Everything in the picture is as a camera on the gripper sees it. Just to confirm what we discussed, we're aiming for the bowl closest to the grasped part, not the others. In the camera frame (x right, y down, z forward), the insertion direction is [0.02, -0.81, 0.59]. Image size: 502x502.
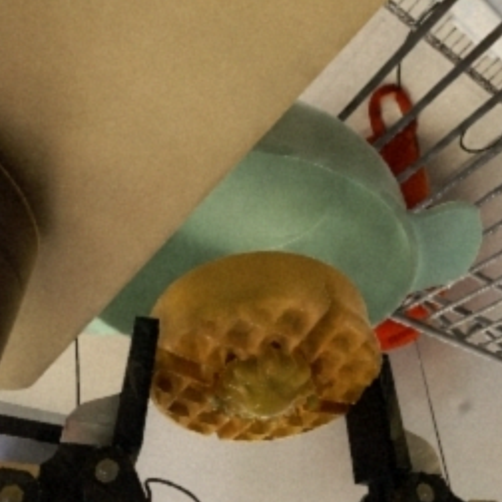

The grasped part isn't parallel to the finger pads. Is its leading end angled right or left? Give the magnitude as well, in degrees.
2° left
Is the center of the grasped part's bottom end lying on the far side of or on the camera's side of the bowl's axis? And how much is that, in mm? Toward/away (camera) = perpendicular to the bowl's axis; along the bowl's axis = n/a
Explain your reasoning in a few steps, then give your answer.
Leading end at x=257, y=330, bowl at x=237, y=287
Gap along the axis ≈ 12.5 mm
Pushed straight in, it lands at x=258, y=300
Its miss has a component of 12.1 px away from the camera
Scale that way ≈ 1.61 px/mm
Offset = 12.1 / 1.61 = 7.5 mm
Answer: 7.5 mm to the far side
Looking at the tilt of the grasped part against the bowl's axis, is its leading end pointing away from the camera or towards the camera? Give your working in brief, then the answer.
If it were straight, the grasped part would be seen about 60° from end-on
It's seen about 49° from end-on
Its back end leans 60 - 49 = 11° towards the camera, so its leading end points away from the camera
Answer: away
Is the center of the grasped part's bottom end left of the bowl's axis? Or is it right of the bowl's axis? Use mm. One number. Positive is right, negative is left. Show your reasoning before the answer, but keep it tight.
Leading end at x=257, y=330, bowl at x=237, y=287
Gap along the axis ≈ 12.5 mm
Pushed straight in, it lands at x=258, y=300
Its miss has a component of 21.1 px right
Scale that way ≈ 2.85 px/mm
Offset = 21.1 / 2.85 = 7.4 mm
Answer: 7.4
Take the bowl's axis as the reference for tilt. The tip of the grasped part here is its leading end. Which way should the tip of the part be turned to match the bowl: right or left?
Right
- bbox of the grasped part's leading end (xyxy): [149, 248, 362, 391]
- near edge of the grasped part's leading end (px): x=259, y=246
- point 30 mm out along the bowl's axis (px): x=233, y=367
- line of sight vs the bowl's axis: 55°
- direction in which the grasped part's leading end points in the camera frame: [-0.09, -0.66, 0.75]
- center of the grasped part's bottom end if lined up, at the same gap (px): x=236, y=318
